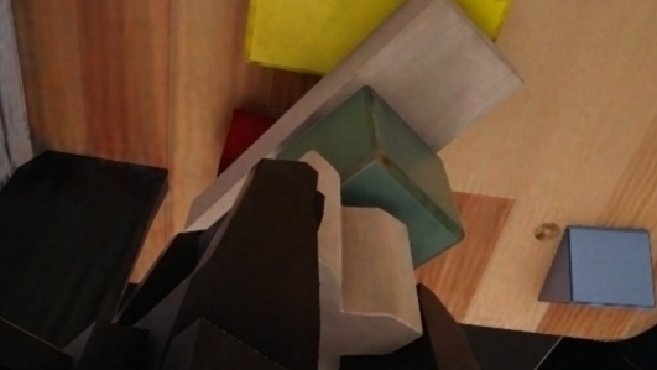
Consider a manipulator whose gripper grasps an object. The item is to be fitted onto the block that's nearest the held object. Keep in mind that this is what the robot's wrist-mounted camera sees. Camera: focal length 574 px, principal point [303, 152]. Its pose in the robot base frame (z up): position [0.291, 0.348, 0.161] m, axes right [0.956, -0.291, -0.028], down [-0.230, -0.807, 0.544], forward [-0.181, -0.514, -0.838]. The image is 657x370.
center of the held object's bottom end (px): [313, 224]
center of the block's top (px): [366, 237]
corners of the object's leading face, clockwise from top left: [219, 223], [313, 145], [408, 226], [312, 290]
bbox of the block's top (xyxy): [263, 151, 469, 308]
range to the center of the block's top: 11.8 cm
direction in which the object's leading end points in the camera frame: [0.05, -0.56, 0.83]
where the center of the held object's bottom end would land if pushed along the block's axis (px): [313, 202]
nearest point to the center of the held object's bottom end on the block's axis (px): [368, 260]
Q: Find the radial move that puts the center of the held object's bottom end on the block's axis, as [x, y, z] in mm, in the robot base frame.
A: [7.7, -11.4, 0.0]
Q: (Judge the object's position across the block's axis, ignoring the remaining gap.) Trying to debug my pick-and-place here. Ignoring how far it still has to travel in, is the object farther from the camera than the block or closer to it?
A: Closer
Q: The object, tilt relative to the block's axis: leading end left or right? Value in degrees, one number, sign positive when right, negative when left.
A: +1.1
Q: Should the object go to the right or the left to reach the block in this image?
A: The right
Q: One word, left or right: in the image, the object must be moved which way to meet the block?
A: right
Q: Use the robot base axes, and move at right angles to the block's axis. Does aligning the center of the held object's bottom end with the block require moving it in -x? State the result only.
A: no
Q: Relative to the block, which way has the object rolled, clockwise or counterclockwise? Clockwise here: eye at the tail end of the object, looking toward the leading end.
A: counterclockwise
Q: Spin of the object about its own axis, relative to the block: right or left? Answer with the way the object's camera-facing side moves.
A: left
